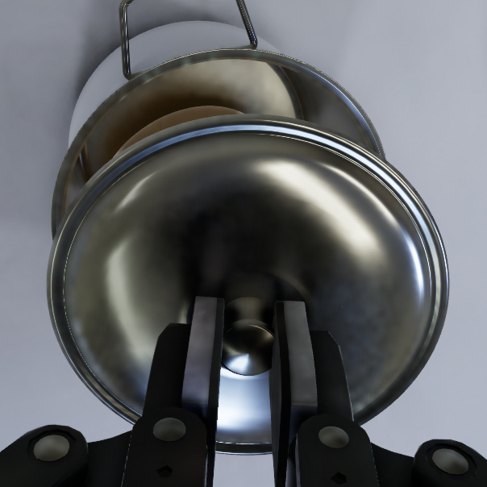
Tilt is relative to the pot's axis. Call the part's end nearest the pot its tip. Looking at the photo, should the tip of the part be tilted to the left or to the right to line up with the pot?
To the left.
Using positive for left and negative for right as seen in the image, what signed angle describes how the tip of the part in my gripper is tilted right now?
-12°
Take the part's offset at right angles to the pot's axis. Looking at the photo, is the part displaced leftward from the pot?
Yes
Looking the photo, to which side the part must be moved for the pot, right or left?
Right
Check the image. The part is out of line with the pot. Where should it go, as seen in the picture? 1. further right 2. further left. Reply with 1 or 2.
1
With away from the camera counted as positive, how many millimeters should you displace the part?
-8.1 mm
